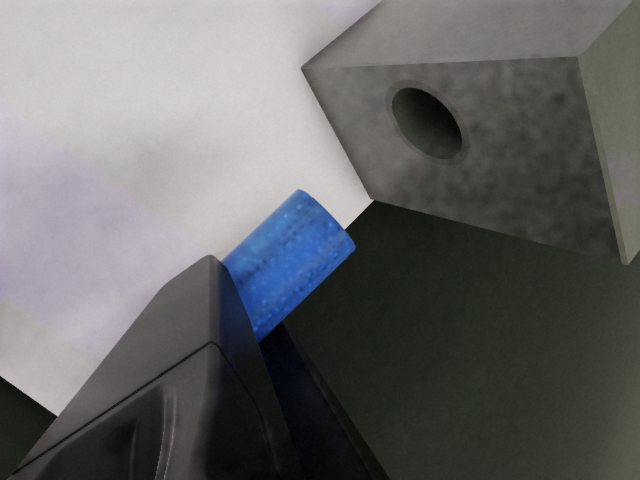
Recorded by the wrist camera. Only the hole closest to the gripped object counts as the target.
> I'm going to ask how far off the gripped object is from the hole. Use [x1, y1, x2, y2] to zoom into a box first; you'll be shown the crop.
[210, 0, 580, 370]
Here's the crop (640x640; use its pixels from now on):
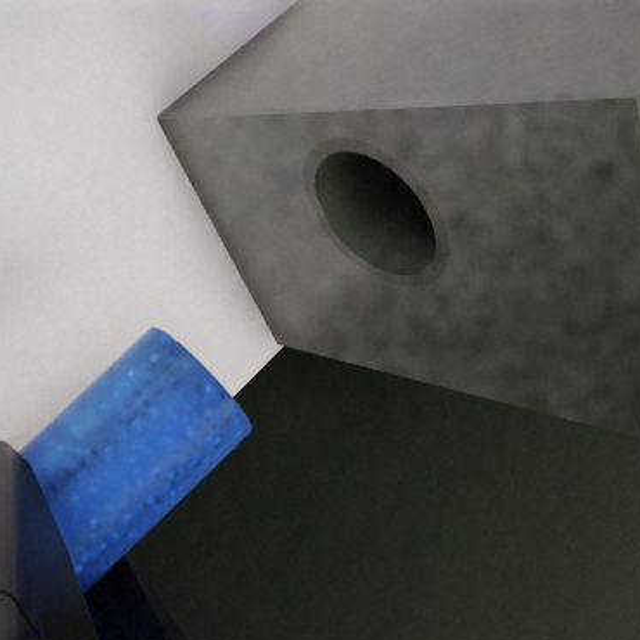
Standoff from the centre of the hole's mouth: 27 mm
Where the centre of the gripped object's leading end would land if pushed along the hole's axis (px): [371, 214]
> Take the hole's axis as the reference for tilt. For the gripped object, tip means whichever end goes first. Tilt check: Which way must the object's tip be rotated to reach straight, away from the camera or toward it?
The tip must be rotated 12.6° away from the camera.
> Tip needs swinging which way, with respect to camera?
Away from the camera.
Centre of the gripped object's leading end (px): [205, 374]
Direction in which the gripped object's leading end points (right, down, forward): [0.72, -0.69, 0.09]
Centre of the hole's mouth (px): [373, 216]
